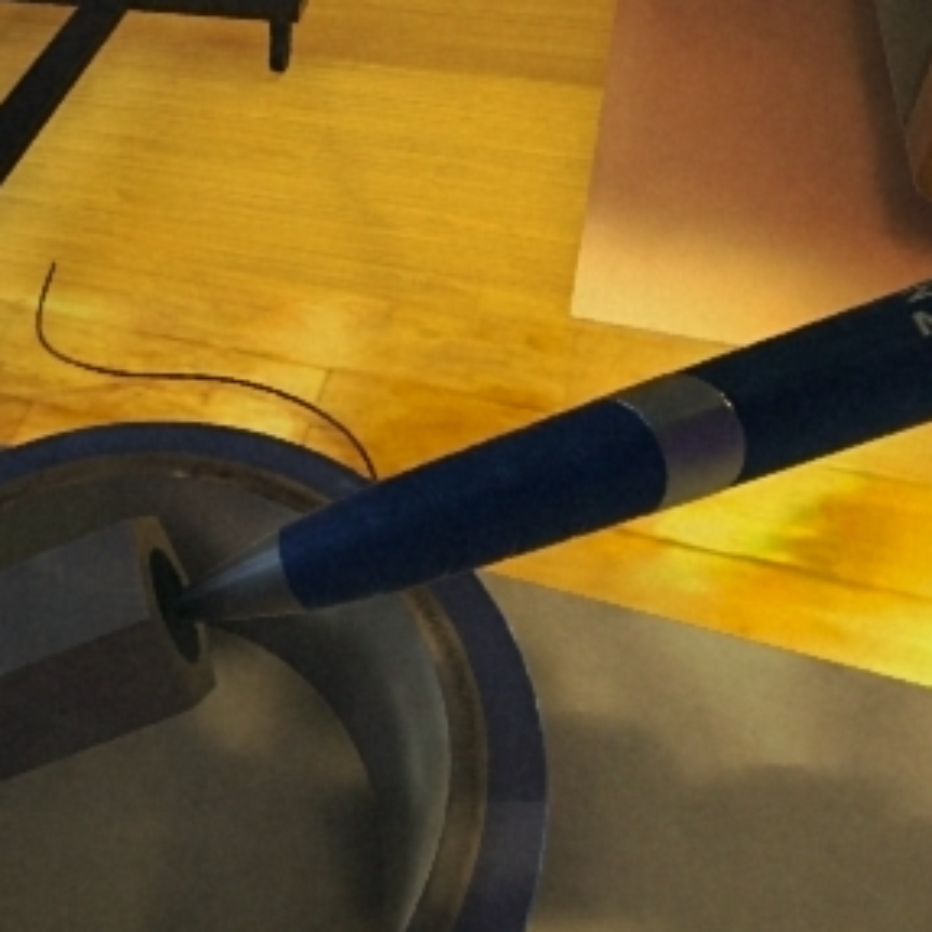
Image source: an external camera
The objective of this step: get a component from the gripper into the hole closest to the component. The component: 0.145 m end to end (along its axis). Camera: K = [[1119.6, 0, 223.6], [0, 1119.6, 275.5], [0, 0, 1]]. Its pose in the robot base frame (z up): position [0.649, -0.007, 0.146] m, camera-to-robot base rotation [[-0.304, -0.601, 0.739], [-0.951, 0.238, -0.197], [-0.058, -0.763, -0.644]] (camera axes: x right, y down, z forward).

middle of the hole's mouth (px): [175, 604]
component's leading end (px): [179, 608]
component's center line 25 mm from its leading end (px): [400, 532]
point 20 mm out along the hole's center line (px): [352, 535]
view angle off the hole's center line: 76°
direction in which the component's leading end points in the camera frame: [-0.86, 0.39, 0.34]
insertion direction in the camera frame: [-0.92, 0.39, 0.10]
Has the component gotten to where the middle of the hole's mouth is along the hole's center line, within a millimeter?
yes
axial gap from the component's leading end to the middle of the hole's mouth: 0.8 mm
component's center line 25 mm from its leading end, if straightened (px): [406, 519]
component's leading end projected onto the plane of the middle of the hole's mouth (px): [172, 611]
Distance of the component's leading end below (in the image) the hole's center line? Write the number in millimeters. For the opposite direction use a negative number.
0.5
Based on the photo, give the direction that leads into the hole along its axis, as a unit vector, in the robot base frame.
[0.12, 0.95, -0.30]
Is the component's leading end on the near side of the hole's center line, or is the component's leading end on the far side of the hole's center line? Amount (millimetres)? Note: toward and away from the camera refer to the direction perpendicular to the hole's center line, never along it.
1.9 mm to the near side
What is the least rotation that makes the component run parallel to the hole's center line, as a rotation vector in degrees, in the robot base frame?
[11, 2, 9]
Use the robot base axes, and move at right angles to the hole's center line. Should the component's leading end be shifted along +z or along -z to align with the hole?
-z
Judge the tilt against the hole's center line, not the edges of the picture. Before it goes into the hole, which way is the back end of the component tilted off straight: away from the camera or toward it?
The back end is tilted 14° toward the camera.
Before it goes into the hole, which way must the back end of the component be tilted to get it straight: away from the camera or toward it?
The back end must be tilted 14° away from the camera.
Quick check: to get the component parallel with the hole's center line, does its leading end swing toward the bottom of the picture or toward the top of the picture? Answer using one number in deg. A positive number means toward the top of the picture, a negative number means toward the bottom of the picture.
-2
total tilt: 14°
